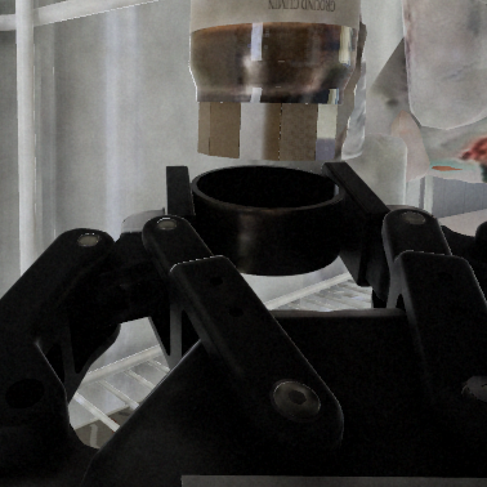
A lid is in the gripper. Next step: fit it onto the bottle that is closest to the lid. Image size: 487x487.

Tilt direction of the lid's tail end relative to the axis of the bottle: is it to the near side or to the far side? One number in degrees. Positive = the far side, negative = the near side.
10
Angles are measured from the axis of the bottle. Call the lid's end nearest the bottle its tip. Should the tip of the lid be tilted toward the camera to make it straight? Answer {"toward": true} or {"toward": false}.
{"toward": false}
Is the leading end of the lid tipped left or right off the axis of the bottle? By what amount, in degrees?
0 degrees
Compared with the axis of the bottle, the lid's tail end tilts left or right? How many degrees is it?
0 degrees
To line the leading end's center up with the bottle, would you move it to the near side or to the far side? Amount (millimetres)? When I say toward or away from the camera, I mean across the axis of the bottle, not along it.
Can't tell exactly from this view: probably between 9.0 mm to the near side and 11.0 mm to the far side. A closer look or another angle would help.
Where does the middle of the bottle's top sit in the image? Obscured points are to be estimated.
(264, 154)
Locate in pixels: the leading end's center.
(265, 184)
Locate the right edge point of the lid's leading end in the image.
(346, 188)
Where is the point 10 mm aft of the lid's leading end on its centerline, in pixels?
(264, 216)
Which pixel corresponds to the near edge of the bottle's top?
(264, 160)
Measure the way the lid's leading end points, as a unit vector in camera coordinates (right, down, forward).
[-0.03, -0.96, -0.27]
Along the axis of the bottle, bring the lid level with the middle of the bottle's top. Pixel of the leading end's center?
(266, 154)
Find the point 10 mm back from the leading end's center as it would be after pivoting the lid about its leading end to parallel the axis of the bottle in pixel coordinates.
(263, 218)
